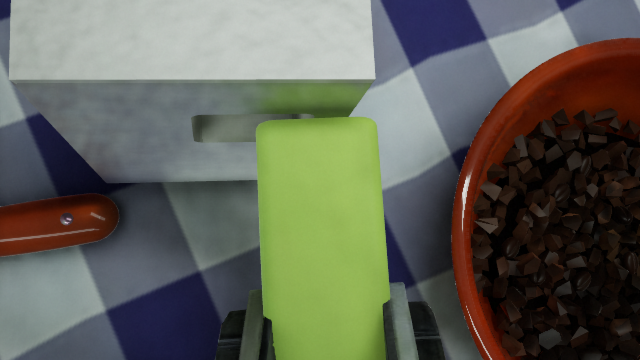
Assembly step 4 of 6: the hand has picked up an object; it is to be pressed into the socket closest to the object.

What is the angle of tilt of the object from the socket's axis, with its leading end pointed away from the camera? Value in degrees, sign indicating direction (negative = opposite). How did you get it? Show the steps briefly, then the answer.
If it were straight, the object would be seen about 76° from end-on
It's seen about 76° from end-on
Its back end leans 76 - 76 = 0°
=> 0
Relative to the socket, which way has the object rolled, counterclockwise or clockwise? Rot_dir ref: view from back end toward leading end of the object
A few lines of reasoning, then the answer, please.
Across its leading end, its midline runs from (258, 133) to (368, 128)
Matched to the socket, that would run from (258, 131) to (367, 129)
So it's rolled about 5° counterclockwise
=> Counterclockwise
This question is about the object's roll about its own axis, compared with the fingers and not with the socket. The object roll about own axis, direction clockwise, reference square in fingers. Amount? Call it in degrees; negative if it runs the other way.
6
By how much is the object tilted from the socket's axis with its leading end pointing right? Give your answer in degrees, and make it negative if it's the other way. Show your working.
Leading end at (313, 130)
50 mm back along its center line: (323, 303)
If it were straight, that would be at (321, 303)
The difference has a component of 1.3 px right
At about 3.55 px/mm, that's 1.3 / 3.55 = 0.4 mm
Its back end leans asin(0.4 / 50) = 0° that way
=> 0
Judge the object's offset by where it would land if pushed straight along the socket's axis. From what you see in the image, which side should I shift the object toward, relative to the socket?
The left
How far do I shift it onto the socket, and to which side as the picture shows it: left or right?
18.4 mm to the left
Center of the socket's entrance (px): (250, 129)
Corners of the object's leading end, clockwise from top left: (256, 118), (376, 113), (362, 141), (259, 145)
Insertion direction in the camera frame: [-0.05, -0.99, 0.16]
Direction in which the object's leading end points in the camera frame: [-0.06, -0.98, 0.18]
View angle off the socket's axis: 76 degrees
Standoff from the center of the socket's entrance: 1.9 mm
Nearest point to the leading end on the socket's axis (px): (251, 135)
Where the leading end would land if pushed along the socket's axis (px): (313, 124)
